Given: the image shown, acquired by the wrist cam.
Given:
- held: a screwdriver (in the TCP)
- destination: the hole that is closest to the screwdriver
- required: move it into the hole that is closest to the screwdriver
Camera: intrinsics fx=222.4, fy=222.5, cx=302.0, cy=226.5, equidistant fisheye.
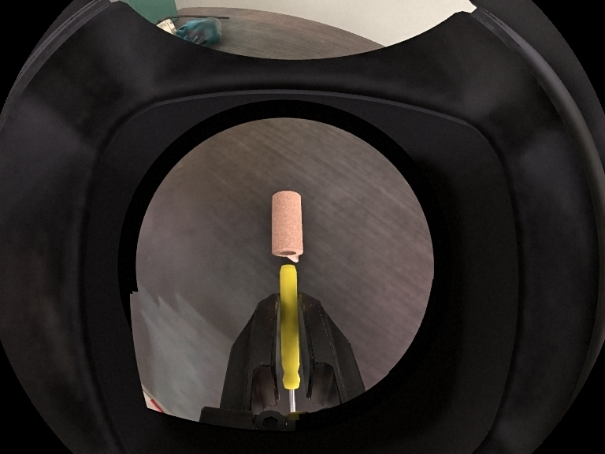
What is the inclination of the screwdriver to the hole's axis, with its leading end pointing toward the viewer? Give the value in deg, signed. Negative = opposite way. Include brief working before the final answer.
If it were straight, the screwdriver would be seen about 80° from end-on
It's seen about 76° from end-on
Its tail end leans 80 - 76 = 4° toward the viewer, so its leading end points away from the viewer
So: -4
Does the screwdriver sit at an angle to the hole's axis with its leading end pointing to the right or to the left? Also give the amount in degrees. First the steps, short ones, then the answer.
Leading end at (288, 266)
50 mm back along its center line: (290, 364)
If it were straight, that would be at (291, 362)
The difference has a component of 1.1 px to the left
At about 2.06 px/mm, that's 1.1 / 2.06 = 0.5 mm
Its tail end leans asin(0.5 / 50) = 1° that way, so its leading end points to the right
So: 1 degree right
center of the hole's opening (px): (287, 253)
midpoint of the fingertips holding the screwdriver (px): (288, 296)
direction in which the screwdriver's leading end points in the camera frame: [-0.03, -0.91, 0.41]
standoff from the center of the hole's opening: 7.4 mm
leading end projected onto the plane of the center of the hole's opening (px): (287, 252)
